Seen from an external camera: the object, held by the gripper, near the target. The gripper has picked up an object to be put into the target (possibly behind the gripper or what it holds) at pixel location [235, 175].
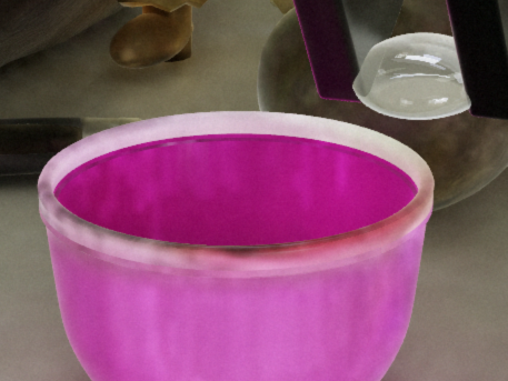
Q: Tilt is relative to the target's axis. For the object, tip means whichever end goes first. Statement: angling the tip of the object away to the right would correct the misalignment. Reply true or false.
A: false

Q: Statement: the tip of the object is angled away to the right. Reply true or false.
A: true

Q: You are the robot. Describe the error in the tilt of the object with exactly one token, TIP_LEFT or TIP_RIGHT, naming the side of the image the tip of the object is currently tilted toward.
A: TIP_RIGHT

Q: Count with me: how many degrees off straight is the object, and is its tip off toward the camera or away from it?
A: 7 degrees, away from the camera.

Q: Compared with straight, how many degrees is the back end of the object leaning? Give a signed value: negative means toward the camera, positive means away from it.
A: -7°

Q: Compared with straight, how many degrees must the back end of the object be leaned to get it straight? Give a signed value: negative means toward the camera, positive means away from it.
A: +7°

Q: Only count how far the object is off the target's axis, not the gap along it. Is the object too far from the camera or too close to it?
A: Too close to the camera, by 7.7 mm.

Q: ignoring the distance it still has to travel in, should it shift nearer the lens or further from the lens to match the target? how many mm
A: further from the lens, 7.7 mm

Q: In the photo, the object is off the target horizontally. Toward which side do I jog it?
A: The left side

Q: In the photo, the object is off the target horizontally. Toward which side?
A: The right side

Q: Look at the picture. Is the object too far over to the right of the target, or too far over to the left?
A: right
